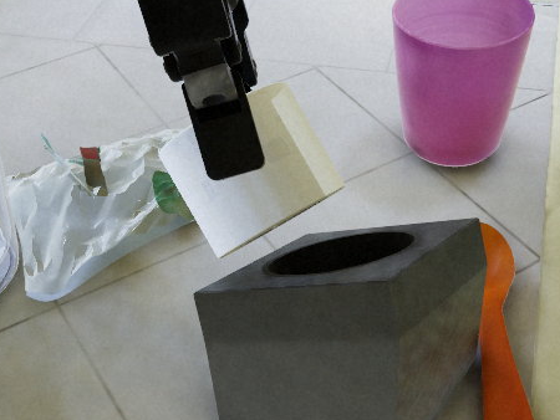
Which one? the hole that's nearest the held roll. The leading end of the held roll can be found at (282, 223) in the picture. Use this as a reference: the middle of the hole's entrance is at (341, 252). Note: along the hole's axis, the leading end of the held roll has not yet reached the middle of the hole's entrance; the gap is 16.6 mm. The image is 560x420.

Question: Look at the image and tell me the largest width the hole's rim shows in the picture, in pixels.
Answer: 149
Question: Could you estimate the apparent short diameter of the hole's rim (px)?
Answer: 31
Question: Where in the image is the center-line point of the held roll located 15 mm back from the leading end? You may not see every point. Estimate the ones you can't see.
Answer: (263, 190)
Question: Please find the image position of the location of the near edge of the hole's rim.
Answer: (346, 268)
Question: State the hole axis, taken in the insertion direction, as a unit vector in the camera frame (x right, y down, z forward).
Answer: [0.21, 0.96, 0.17]
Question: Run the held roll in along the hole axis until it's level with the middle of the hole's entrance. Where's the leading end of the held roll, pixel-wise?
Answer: (291, 262)
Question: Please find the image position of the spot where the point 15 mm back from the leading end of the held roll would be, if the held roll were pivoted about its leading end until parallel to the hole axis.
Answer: (274, 186)
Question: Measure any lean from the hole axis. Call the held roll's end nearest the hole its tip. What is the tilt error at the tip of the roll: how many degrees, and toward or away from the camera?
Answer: 10° toward the camera
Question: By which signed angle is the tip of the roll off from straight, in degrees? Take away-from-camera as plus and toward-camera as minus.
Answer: -10°
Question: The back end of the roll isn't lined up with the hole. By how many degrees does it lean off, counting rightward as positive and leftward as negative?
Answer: -18°
